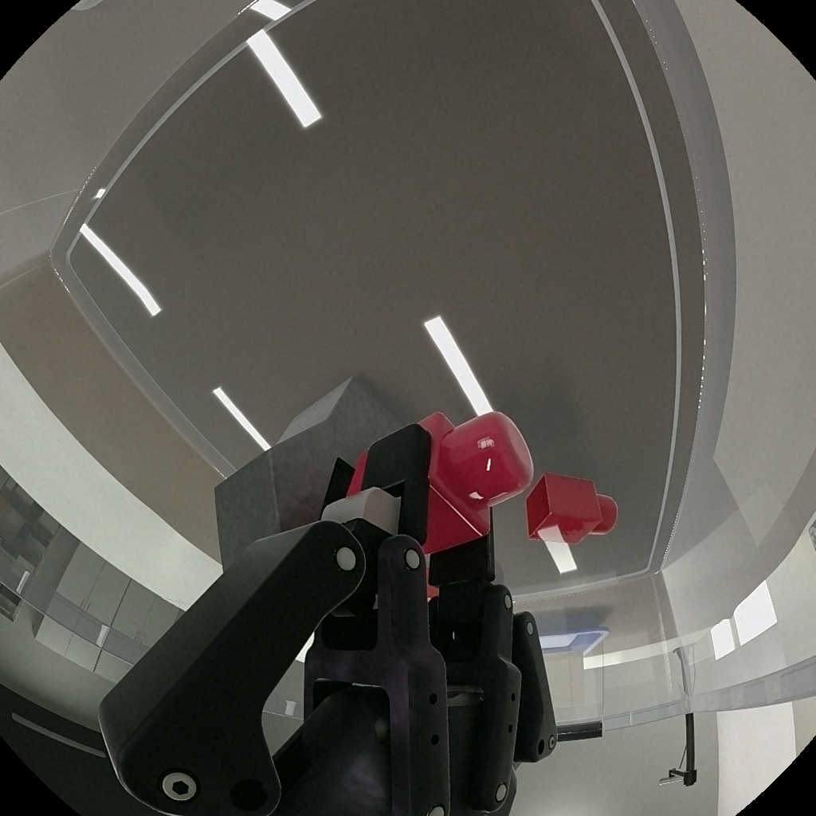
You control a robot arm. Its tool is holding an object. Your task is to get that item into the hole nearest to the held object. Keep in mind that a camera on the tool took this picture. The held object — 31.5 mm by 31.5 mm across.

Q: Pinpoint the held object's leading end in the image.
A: (380, 508)
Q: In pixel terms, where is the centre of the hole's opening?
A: (359, 511)
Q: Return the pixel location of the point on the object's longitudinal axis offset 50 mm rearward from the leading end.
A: (499, 454)
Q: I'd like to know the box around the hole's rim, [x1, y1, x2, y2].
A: [315, 455, 393, 566]
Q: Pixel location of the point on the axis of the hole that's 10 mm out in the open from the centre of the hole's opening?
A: (376, 505)
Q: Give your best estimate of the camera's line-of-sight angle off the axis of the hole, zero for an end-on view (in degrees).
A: 46.3°
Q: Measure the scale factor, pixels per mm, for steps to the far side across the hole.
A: 1.7
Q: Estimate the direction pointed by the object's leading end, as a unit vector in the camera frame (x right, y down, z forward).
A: [-0.76, 0.46, 0.46]
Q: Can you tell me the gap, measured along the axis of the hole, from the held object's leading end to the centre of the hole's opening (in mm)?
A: 15 mm
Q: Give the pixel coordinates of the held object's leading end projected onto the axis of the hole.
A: (386, 501)
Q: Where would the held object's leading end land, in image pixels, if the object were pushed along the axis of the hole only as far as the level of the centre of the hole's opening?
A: (352, 518)
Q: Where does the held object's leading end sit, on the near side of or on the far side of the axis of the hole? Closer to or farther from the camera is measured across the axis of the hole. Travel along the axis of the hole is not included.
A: Near side
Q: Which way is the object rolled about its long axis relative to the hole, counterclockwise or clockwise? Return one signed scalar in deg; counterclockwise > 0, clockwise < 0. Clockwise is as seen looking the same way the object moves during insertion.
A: -6.8
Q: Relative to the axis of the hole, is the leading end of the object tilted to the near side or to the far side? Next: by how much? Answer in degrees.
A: Near side, 2.0°
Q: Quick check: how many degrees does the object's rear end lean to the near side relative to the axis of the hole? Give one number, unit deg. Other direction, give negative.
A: -2.0
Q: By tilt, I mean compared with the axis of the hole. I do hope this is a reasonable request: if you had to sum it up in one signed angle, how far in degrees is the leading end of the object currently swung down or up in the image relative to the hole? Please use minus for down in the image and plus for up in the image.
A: -2.1°
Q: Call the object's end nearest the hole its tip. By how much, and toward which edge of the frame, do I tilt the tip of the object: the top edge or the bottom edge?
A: 2.1° toward the top edge
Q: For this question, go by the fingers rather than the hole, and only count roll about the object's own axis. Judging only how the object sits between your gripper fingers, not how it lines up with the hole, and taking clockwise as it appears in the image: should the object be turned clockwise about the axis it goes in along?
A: No
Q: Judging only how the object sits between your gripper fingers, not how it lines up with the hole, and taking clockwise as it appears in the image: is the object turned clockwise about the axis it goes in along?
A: Yes
